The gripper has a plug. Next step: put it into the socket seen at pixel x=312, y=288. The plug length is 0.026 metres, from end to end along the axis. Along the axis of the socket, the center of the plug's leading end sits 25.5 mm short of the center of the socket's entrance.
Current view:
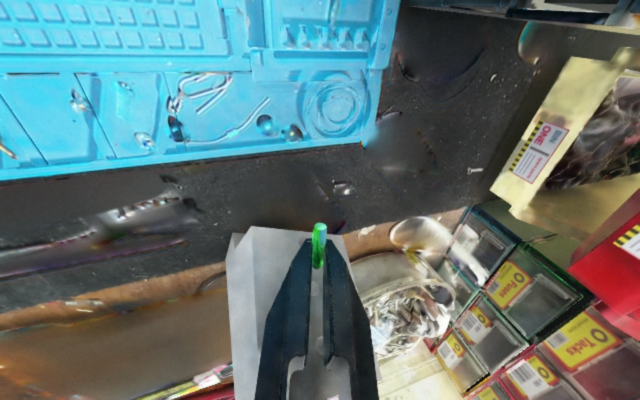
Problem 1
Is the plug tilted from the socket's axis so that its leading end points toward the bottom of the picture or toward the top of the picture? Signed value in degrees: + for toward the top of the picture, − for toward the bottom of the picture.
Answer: -30
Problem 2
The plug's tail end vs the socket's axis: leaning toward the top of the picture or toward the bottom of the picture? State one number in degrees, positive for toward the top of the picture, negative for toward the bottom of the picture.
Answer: 30
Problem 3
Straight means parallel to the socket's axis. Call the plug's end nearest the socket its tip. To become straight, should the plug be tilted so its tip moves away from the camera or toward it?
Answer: It should be tilted so its tip moves toward the camera.
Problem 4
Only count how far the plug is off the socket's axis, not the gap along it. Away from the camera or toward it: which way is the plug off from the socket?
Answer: toward
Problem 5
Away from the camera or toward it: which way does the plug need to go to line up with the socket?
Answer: away
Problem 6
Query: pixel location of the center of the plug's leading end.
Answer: (316, 266)
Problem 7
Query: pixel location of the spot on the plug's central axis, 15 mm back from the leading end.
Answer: (319, 244)
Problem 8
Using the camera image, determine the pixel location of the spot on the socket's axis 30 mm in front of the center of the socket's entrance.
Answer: (340, 269)
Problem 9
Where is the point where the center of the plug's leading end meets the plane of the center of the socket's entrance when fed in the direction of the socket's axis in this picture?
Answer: (294, 282)
